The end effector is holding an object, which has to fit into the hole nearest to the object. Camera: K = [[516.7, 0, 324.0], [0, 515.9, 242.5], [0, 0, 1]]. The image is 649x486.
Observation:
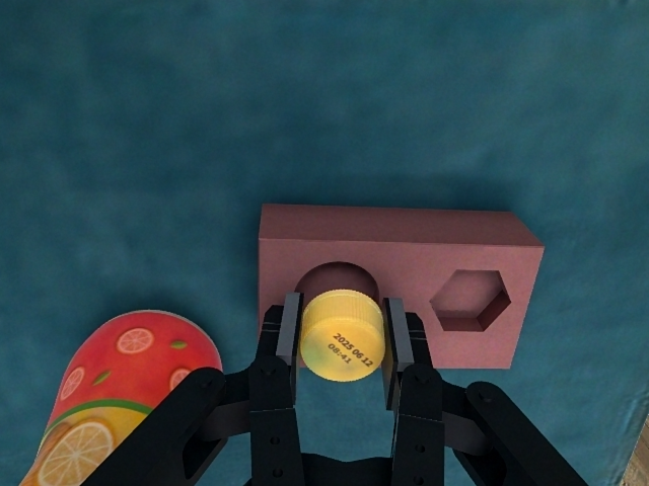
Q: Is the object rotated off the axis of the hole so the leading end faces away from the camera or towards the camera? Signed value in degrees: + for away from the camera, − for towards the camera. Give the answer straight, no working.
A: -3
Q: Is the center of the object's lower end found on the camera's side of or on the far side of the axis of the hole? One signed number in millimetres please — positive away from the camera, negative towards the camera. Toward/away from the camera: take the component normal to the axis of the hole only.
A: 2.0
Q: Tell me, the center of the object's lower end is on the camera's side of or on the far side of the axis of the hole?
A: Far side
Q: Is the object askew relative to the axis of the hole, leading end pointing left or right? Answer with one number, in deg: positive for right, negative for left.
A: 5
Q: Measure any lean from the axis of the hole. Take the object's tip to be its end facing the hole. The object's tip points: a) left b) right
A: b
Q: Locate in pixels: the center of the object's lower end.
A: (342, 322)
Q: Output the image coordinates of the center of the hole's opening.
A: (336, 299)
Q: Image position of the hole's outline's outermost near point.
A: (330, 262)
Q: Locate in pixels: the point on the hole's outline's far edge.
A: (341, 333)
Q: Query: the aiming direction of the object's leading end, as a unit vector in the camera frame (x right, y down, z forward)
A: [0.03, -0.51, 0.86]
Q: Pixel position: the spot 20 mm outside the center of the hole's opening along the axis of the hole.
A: (341, 329)
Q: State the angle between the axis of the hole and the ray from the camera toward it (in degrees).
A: 34
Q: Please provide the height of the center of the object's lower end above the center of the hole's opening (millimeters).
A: 12.9
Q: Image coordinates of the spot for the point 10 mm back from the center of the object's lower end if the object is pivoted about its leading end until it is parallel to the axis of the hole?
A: (345, 338)
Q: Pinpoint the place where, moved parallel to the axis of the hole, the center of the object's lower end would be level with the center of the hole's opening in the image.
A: (339, 303)
